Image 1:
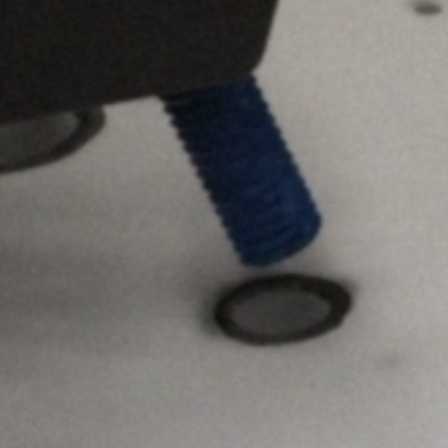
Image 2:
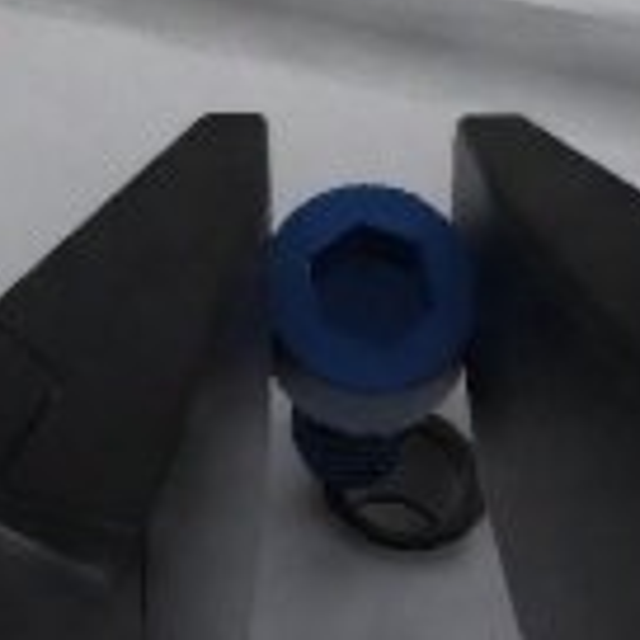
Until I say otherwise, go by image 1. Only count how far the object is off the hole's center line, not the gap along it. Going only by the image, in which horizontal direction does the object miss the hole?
Rightward

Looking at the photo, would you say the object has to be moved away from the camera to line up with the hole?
No

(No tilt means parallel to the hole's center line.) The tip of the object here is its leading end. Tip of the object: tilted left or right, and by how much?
Right by 19°

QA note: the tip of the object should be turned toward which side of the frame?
Left

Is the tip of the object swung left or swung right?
It's swung right.
